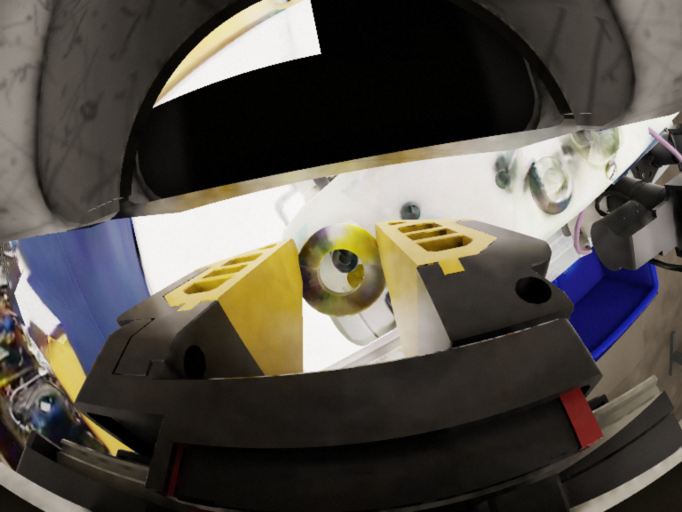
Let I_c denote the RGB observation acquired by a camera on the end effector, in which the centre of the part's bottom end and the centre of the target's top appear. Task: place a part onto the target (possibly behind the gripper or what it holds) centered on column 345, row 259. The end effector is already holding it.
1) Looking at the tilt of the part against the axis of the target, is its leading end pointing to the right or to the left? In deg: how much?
right, 1.5°

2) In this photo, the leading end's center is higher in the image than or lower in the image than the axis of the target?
lower

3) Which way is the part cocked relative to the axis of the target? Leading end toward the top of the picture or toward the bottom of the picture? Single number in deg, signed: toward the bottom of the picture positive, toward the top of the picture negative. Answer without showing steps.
-1.6
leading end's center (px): (340, 269)
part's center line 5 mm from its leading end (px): (339, 272)
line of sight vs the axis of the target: 8.4°
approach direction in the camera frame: [0.03, -0.14, 0.99]
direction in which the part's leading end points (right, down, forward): [0.05, -0.16, 0.99]
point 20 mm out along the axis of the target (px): (344, 267)

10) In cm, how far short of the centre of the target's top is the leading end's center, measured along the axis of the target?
Can't tell exactly from nearly end-on: probably 0.00 to 1.00 cm. A side view would help.
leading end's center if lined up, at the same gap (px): (344, 259)
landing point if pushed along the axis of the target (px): (340, 269)
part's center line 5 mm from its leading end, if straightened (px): (340, 272)
